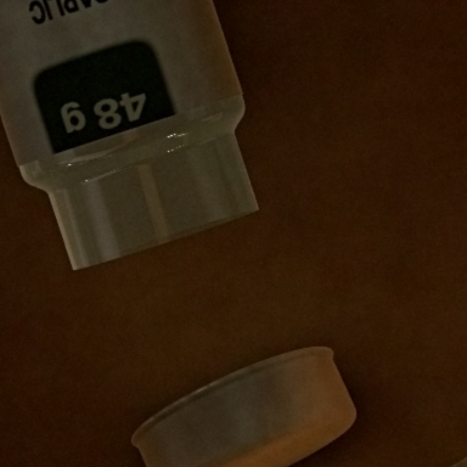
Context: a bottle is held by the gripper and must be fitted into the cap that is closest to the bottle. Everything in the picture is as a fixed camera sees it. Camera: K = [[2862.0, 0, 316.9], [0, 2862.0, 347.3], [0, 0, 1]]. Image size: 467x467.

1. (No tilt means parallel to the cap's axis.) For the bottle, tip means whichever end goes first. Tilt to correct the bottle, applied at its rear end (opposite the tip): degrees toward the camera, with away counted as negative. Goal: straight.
-15°
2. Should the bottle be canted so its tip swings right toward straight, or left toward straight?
Right
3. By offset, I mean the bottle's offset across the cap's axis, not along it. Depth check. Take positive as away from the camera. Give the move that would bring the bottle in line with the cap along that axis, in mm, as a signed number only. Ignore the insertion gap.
+5.8
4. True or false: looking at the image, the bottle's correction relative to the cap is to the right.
False
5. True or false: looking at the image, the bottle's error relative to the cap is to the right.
True
